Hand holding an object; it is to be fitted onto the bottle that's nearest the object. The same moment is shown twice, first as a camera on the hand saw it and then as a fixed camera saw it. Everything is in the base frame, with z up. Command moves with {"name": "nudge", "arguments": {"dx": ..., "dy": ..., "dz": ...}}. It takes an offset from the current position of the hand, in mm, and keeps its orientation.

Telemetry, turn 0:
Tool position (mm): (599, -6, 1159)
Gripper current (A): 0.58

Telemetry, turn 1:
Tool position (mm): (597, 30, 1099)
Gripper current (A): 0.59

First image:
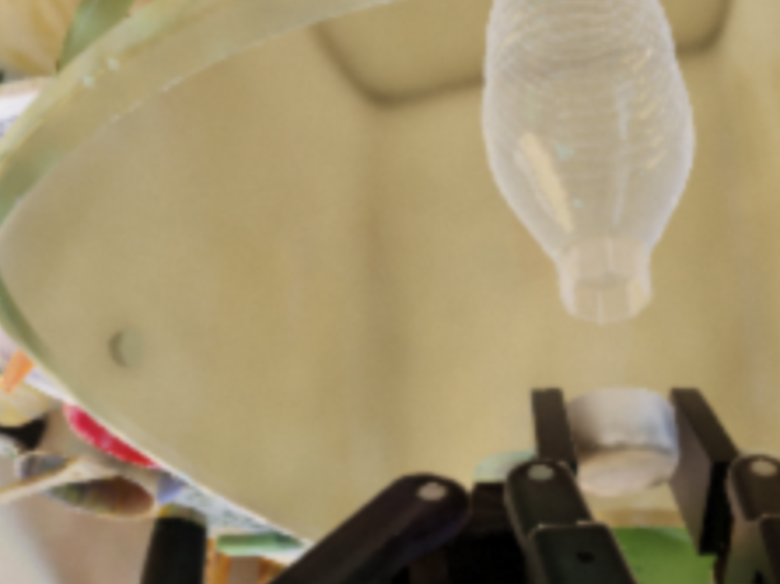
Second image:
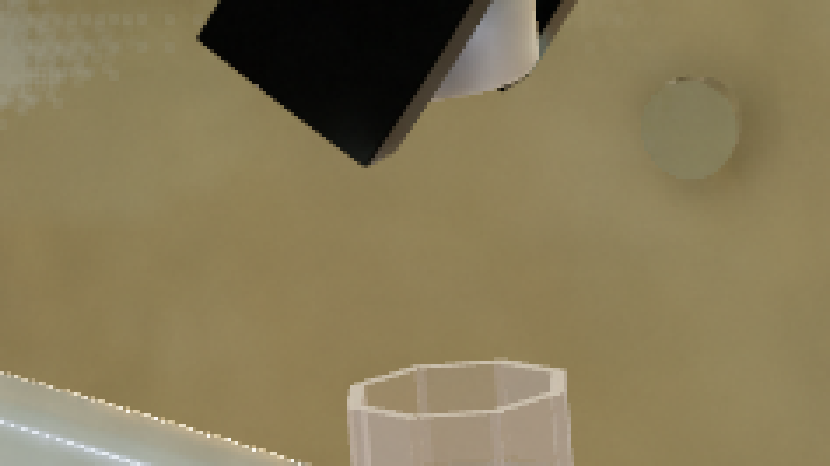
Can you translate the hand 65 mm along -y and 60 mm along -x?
{"name": "nudge", "arguments": {"dx": -60, "dy": -65, "dz": 0}}
